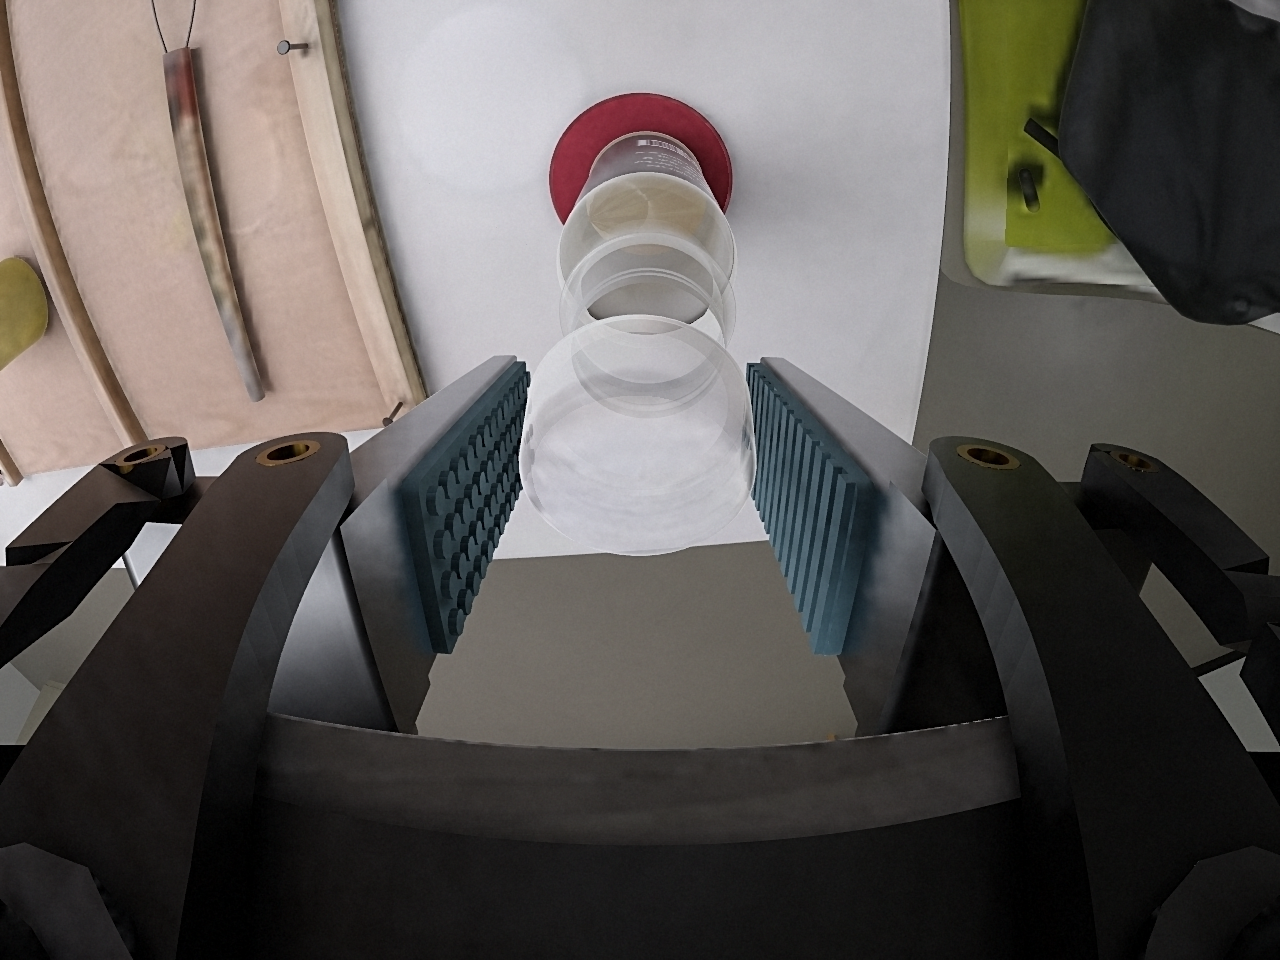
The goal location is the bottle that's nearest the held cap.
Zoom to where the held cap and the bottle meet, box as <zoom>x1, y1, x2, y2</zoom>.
<zoom>430, 240, 780, 590</zoom>
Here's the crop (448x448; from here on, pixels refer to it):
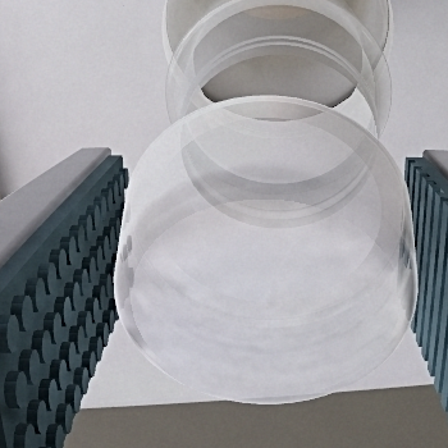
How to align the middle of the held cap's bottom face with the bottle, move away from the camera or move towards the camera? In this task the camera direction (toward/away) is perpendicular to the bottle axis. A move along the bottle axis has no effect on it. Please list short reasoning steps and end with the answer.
Leading end at (267, 218), bottle at (279, 138)
Gap along the axis ≈ 17.5 mm
Pushed straight on, it lands at (268, 161)
Its miss has a component of 23.5 px away from the camera
Scale that way ≈ 5.27 px/mm
Offset = 23.5 / 5.27 = 4.5 mm
Answer: Towards
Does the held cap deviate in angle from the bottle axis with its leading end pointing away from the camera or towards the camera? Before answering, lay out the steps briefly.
If it were straight, the held cap would be seen about 33° from end-on
It's seen about 36° from end-on
Its tail end leans 36 - 33 = 3° away from the camera, so its leading end points towards the camera
Answer: Towards
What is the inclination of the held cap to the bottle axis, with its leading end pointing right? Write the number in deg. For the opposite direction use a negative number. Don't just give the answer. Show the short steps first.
Leading end at (267, 218)
20 mm back along its center line: (265, 309)
If it were straight, that would be at (266, 303)
The difference has a component of 1.2 px left
At about 7.8 px/mm, that's 1.2 / 7.8 = 0.2 mm
Its tail end leans asin(0.2 / 20) = 1° that way, so its leading end points right
Answer: 1
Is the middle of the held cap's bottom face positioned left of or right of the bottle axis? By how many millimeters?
1.8 mm left
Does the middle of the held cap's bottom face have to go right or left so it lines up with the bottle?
Right
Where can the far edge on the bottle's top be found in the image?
(278, 223)
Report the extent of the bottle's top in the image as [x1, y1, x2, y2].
[179, 44, 379, 221]
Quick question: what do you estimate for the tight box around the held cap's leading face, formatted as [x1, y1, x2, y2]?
[126, 90, 409, 320]
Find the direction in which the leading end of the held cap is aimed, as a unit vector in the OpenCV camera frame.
[0.01, -0.68, 0.73]
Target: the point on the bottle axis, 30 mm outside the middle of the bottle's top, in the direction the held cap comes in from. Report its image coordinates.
(280, 241)
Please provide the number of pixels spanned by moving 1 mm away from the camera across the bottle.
5.4
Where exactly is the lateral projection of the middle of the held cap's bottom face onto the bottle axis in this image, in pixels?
(279, 192)
